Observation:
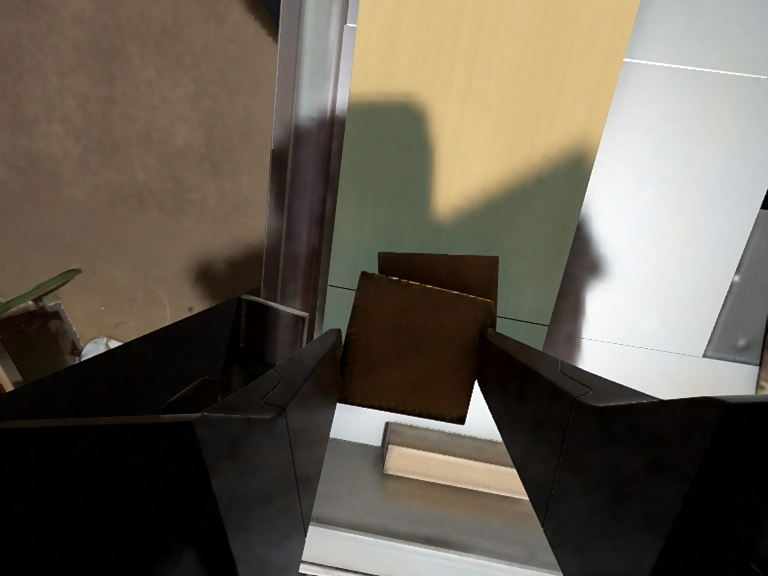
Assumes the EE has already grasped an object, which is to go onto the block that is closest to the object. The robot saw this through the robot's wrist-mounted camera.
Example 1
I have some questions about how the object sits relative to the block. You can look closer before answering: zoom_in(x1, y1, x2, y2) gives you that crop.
zoom_in(220, 210, 560, 550)
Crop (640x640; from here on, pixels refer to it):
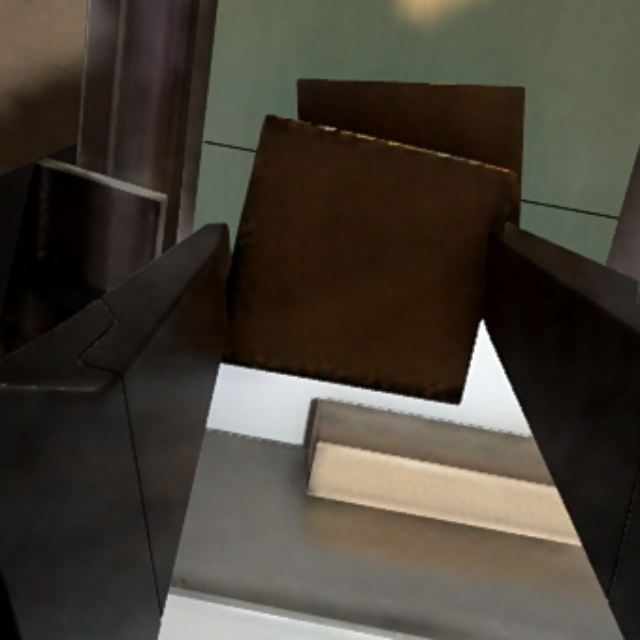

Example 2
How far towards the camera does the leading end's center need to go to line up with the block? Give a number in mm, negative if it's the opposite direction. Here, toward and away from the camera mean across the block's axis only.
7.5

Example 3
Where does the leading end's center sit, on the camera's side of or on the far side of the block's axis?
Far side

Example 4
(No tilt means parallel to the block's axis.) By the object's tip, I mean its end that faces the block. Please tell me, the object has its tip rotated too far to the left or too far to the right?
Too far to the left.

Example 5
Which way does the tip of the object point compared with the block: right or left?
Left

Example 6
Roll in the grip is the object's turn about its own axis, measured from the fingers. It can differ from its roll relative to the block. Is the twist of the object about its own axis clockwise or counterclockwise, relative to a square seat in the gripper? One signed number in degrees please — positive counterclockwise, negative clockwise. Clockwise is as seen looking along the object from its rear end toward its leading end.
-15

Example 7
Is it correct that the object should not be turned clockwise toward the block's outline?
Yes

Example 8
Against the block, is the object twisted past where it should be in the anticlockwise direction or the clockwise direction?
clockwise
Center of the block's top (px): (410, 187)
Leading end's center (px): (349, 244)
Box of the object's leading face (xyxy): [215, 110, 497, 371]
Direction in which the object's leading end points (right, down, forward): [0.00, -0.22, 0.98]
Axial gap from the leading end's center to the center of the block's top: 7.5 mm
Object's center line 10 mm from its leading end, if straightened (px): (349, 264)
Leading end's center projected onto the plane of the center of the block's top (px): (349, 231)
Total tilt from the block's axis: 4 degrees
